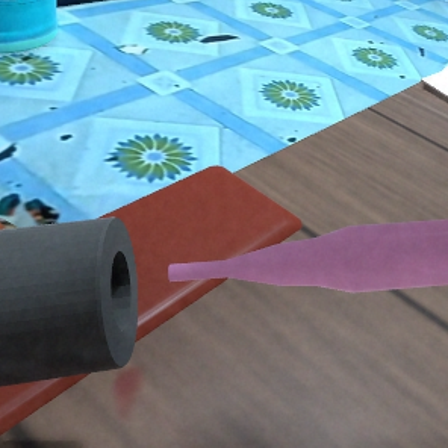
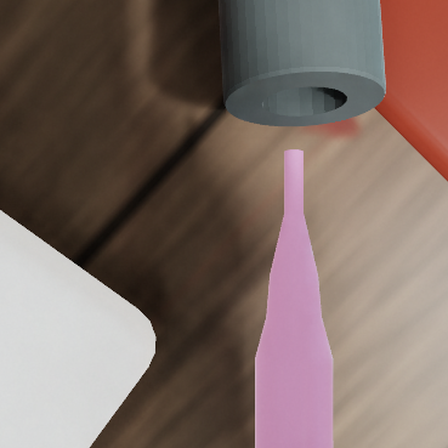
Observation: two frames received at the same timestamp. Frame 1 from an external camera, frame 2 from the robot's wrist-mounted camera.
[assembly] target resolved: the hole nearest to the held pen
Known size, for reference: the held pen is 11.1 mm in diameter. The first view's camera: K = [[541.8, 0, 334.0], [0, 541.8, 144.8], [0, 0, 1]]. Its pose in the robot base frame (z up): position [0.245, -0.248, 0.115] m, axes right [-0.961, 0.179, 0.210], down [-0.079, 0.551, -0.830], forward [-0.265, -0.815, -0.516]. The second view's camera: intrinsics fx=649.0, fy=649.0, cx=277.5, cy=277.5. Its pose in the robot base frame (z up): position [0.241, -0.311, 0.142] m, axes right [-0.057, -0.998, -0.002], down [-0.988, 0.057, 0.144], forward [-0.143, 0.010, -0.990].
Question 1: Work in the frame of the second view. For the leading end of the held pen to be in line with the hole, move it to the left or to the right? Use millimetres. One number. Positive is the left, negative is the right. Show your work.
Leading end at x=293, y=151, hole at x=304, y=102
Gap along the axis ≈ 8.9 mm
Pushed straight in, it lands at x=290, y=92
Its miss has a component of 13.5 px to the left
Scale that way ≈ 6.66 px/mm
Offset = 13.5 / 6.66 = 2.0 mm
Final answer: -2.0
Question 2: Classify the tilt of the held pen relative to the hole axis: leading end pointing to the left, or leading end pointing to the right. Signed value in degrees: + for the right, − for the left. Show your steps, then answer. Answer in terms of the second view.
Leading end at x=293, y=151
30 mm back along its center line: x=294, y=358
If it were straight, that would be at x=306, y=358
The difference has a component of 11.8 px to the left
At about 6.99 px/mm, that's 11.8 / 6.99 = 1.7 mm
Its tail end leans asin(1.7 / 30) = 3° that way, so its leading end points to the right
Final answer: 3
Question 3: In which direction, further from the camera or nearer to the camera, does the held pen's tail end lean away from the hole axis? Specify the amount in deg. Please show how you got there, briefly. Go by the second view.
If it were straight, the held pen would be seen about 75° from end-on
It's seen about 76° from end-on
Its tail end leans 76 - 75 = 1° further from the camera, so its leading end points nearer to the camera
Final answer: further, 1°
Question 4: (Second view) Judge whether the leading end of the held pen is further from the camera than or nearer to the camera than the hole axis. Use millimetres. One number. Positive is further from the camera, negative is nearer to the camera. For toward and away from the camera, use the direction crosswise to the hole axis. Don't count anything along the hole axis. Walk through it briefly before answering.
The second view: leading end at x=293, y=151, hole at x=304, y=102
The first view: leading end at x=170, y=273, hole at x=121, y=289
Let g be the gap along the axis, d the offset away from the second view's camera, and s the offset to the right in the second view
s ≈ -2.0 mm
In the second view it looks 6.8 mm out along the axis: 0.95 g + 0.32 d = 6.8
In the first view it looks -1.6 mm across the axis (down is positive): 0.66 d - 0.75 s = -1.6
Solving: g = 8.7 mm, d = -4.7 mm
Final answer: -4.7
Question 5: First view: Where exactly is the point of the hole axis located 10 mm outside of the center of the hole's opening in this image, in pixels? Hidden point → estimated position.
x=182, y=281
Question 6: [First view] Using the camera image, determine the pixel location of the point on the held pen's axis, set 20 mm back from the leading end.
x=292, y=263
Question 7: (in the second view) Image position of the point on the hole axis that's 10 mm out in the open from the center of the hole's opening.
x=308, y=166
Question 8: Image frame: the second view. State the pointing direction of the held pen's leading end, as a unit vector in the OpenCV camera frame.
[0.00, -1.00, 0.05]
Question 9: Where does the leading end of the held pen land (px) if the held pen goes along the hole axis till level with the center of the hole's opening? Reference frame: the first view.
x=113, y=280
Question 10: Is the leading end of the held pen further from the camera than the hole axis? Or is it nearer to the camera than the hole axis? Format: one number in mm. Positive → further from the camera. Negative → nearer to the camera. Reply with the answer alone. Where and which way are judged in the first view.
-5.0
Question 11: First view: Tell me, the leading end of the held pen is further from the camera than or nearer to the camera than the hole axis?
nearer
